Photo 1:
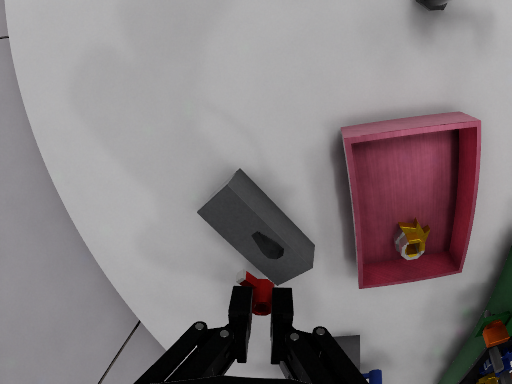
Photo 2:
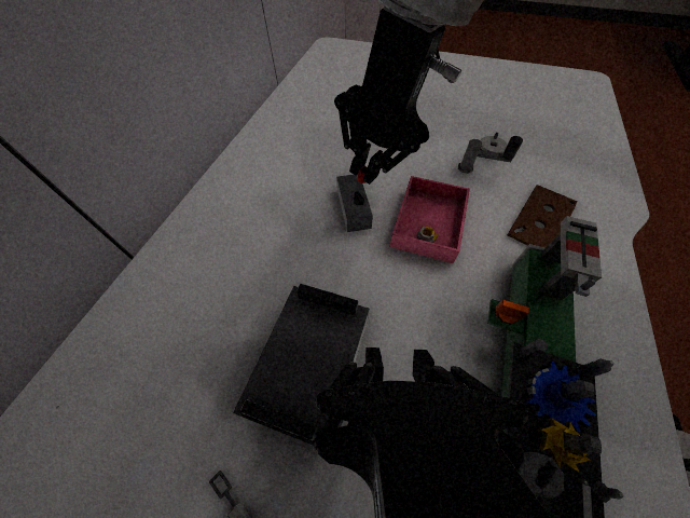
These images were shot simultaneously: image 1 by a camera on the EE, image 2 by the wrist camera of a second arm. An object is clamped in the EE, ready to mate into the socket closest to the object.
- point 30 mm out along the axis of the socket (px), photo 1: (255, 281)
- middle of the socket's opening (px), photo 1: (267, 245)
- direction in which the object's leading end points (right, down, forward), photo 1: [0.06, -0.47, 0.88]
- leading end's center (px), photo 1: (255, 281)
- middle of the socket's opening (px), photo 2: (358, 198)
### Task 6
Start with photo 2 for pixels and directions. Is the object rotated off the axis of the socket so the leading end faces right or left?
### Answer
left
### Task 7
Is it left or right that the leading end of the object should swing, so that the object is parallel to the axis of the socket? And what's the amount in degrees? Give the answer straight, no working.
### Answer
right, 8 deg
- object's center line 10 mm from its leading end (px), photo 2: (362, 169)
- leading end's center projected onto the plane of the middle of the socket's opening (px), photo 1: (269, 241)
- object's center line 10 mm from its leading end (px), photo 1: (254, 297)
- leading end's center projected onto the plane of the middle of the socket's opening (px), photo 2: (360, 197)
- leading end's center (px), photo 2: (361, 175)
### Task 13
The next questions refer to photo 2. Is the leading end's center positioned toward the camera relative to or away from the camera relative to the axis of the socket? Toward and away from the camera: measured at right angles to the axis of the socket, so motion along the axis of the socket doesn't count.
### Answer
away
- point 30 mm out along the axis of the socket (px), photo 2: (358, 179)
